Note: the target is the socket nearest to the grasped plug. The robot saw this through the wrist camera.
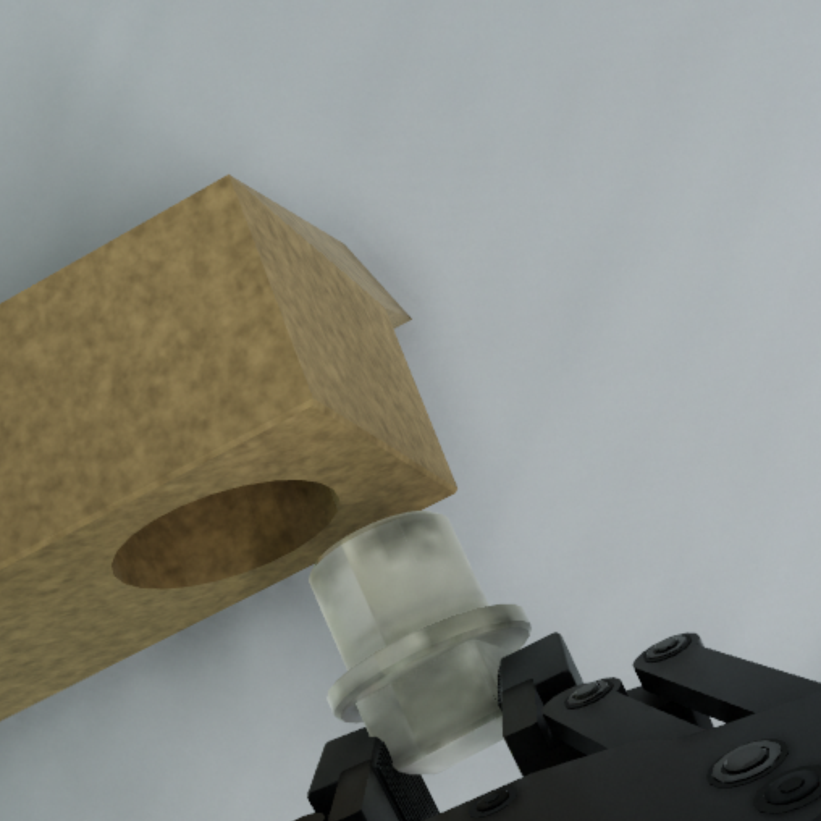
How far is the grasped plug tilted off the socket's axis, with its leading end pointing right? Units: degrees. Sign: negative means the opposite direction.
-3.4
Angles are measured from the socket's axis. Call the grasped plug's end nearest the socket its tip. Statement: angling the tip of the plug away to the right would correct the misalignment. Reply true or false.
true
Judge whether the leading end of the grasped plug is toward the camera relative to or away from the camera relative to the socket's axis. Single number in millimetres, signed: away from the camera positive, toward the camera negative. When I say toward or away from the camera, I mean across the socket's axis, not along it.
-1.2
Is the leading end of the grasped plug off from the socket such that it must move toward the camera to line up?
No
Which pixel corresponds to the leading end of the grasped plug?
(377, 545)
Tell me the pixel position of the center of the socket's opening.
(228, 536)
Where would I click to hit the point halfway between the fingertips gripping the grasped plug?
(472, 734)
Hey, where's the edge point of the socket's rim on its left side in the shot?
(114, 576)
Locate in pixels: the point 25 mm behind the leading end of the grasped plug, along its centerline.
(456, 720)
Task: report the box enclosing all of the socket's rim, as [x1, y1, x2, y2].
[111, 479, 339, 589]
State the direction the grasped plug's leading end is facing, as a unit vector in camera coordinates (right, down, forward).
[-0.43, -0.86, 0.28]
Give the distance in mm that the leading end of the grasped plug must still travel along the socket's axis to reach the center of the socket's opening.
8.4 mm
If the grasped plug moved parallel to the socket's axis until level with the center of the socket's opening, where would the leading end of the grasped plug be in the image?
(355, 488)
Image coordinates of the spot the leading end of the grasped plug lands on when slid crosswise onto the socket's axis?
(248, 594)
